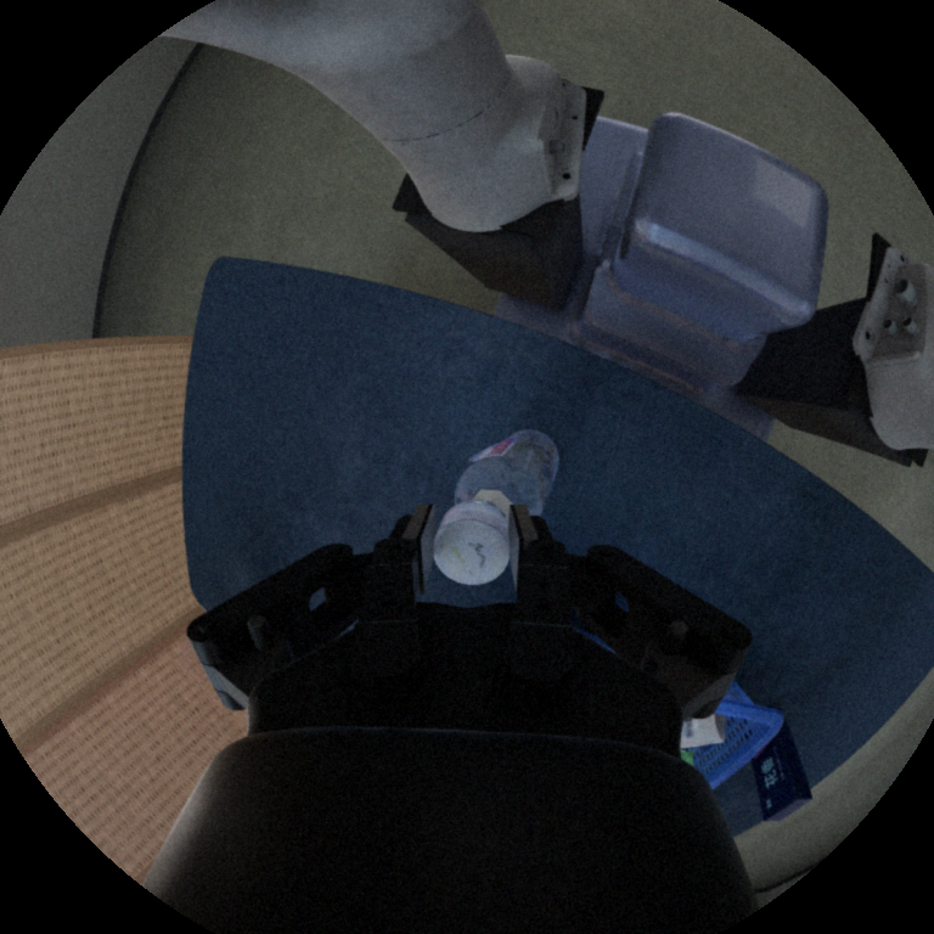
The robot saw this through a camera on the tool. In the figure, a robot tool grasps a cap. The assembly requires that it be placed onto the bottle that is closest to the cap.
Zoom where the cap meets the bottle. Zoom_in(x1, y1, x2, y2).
zoom_in(420, 470, 550, 600)
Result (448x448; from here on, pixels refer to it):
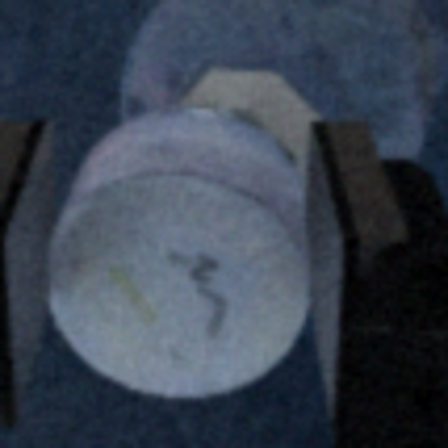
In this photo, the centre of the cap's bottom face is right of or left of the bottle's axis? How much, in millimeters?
Right, 0.8 mm
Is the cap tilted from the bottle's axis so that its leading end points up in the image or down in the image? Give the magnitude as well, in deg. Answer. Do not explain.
Up, 3°
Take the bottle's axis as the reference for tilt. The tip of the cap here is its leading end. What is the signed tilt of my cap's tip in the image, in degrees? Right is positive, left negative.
-12°
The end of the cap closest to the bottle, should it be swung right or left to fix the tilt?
It should be swung right.
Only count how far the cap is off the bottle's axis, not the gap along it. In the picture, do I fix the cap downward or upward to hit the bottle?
Fix it downward in the picture.
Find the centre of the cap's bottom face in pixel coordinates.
(191, 214)
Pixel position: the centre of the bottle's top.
(213, 187)
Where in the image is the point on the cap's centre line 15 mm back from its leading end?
(180, 267)
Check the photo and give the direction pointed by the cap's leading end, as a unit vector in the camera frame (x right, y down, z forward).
[0.11, -0.29, 0.95]
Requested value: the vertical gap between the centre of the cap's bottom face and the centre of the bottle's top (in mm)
13.9 mm
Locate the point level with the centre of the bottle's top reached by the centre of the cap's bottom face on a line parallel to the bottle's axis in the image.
(218, 178)
